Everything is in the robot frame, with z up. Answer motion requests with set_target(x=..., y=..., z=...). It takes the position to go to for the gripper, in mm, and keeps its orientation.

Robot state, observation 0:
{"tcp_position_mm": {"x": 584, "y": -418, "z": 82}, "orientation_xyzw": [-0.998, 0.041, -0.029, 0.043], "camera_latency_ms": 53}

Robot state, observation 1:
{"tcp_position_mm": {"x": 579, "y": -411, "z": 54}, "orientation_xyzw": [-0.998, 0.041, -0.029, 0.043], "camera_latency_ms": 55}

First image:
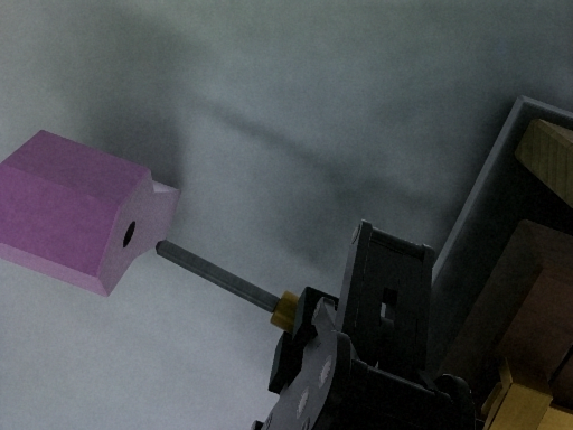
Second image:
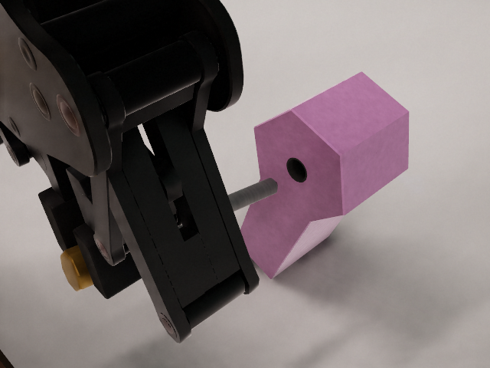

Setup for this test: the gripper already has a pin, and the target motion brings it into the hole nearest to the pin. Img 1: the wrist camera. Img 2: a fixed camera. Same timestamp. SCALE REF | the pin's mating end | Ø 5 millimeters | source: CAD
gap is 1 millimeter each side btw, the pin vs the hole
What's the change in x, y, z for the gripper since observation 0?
{"x": -5, "y": 7, "z": -28}
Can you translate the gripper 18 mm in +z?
set_target(x=579, y=-411, z=72)
